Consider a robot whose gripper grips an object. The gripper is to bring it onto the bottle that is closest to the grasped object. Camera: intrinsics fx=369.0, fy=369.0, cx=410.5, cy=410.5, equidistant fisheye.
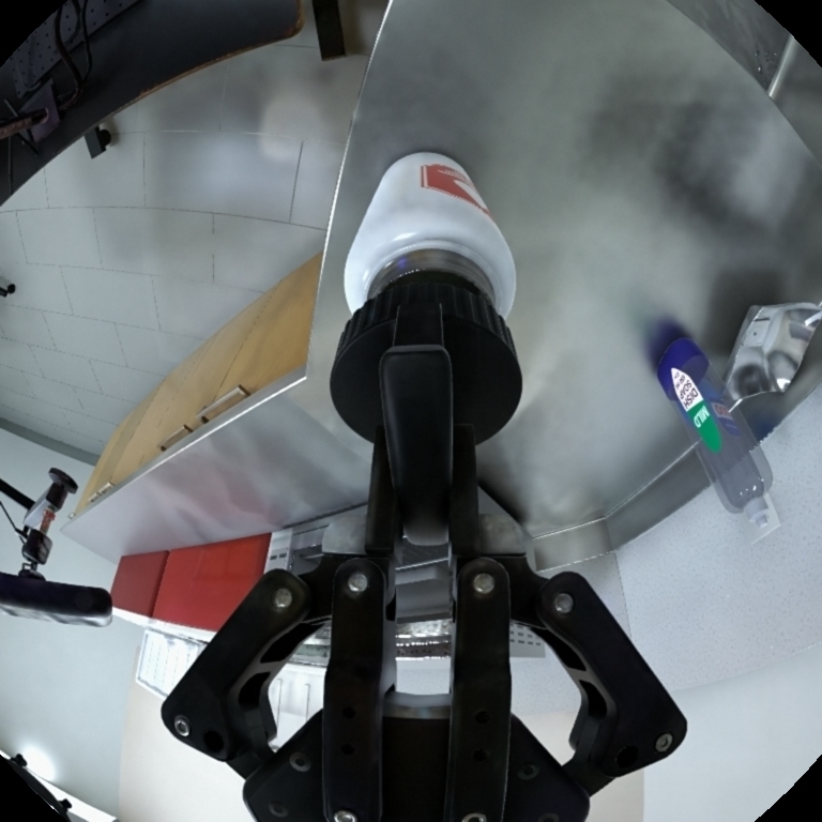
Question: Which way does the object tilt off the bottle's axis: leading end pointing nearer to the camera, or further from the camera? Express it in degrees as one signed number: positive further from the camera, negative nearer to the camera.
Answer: +1.2
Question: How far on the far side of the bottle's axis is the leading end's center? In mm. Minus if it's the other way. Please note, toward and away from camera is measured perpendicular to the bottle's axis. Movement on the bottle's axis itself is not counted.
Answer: 0
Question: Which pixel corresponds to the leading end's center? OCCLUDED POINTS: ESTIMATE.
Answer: x=426, y=360
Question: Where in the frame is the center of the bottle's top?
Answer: x=431, y=326
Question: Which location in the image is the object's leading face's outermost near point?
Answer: x=423, y=281
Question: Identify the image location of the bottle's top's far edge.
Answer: x=432, y=374
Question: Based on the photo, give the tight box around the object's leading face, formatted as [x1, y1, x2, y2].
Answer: [339, 281, 513, 419]
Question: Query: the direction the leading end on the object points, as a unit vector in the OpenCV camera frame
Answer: [0.03, -0.72, 0.69]
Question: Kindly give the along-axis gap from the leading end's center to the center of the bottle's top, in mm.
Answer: 24
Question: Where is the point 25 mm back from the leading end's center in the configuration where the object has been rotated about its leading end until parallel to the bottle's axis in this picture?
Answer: x=426, y=407
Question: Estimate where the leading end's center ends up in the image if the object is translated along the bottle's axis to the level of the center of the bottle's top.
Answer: x=425, y=326
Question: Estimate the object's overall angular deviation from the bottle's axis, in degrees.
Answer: 1.2
